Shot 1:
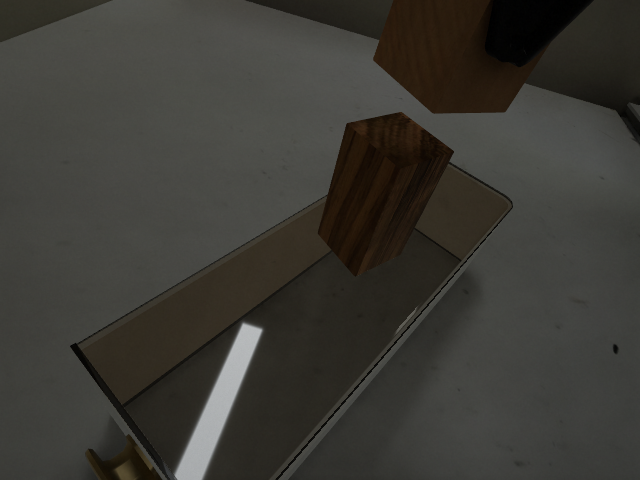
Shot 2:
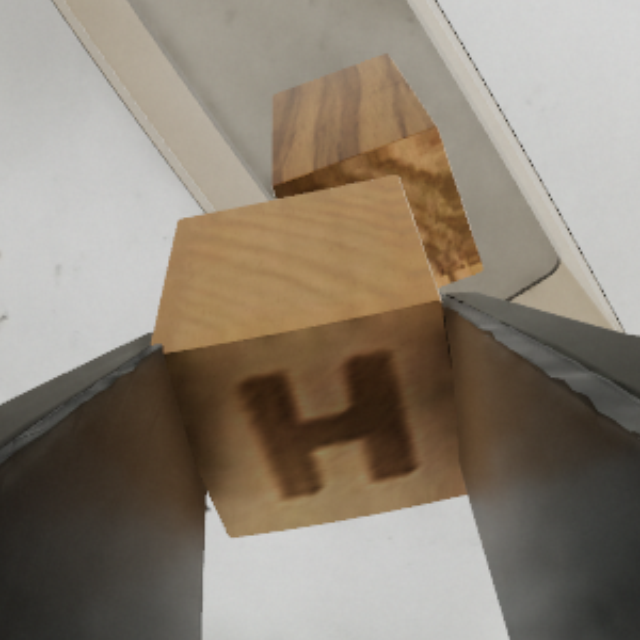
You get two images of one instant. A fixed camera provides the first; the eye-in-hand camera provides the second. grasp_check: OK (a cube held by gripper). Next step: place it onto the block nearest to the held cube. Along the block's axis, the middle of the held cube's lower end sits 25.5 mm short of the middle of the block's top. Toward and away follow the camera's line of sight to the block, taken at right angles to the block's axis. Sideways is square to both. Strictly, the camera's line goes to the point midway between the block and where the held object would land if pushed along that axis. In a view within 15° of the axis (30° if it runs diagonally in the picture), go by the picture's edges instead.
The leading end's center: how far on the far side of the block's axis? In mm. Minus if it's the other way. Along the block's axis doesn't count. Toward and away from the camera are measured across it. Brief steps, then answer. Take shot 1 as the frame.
Shot 1: leading end at (438, 86), block at (400, 136)
Shot 2: leading end at (310, 289), block at (382, 231)
Let g be the gap along the axis, d the offset away from shot 1's camera, and s the offset to the right in shot 1
s ≈ 5.0 mm
In shot 1 it looks 16.6 mm out along the axis: 0.89 g + 0.46 d - 0.01 s = 16.6
In shot 2 it looks -11.8 mm across the axis (right is positive): 0.6 d - 0.8 s = -11.8
Solving: g = 25.4 mm, d = -13.0 mm
Final answer: -13.0

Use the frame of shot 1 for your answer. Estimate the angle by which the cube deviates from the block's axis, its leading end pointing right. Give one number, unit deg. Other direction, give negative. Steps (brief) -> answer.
Leading end at (438, 86)
20 mm back along its center line: (475, 11)
If it were straight, that would be at (470, 10)
The difference has a component of 4.6 px right
At about 3.99 px/mm, that's 4.6 / 3.99 = 1.2 mm
Its rear end leans asin(1.2 / 20) = 3° that way, so its leading end points left
Final answer: -3

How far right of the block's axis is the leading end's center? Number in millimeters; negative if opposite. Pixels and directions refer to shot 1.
5.0

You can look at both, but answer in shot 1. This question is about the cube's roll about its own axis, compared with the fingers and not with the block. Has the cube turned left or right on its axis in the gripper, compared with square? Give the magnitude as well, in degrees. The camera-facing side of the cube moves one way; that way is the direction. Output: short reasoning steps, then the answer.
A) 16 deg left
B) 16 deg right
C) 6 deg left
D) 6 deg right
Across its leading end, its midline runs from (409, 62) to (471, 113)
Square in the fingers, that would run from (412, 63) to (467, 113)
So it's rolled about 6° right
Final answer: D

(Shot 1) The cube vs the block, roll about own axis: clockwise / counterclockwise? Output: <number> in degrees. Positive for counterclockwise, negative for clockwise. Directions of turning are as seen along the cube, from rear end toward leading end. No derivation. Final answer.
-8

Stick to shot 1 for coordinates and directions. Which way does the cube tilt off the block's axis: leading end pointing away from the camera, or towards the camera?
Towards
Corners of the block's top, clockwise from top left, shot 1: (345, 122), (401, 110), (455, 151), (399, 169)
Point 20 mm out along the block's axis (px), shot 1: (421, 83)
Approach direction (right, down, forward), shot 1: [-0.19, 0.67, 0.71]
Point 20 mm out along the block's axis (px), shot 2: (400, 288)
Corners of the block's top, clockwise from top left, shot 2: (269, 186), (438, 124), (485, 272), (330, 328)
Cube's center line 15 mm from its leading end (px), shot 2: (315, 355)
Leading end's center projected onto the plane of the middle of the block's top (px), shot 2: (303, 215)
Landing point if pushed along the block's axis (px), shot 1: (407, 159)
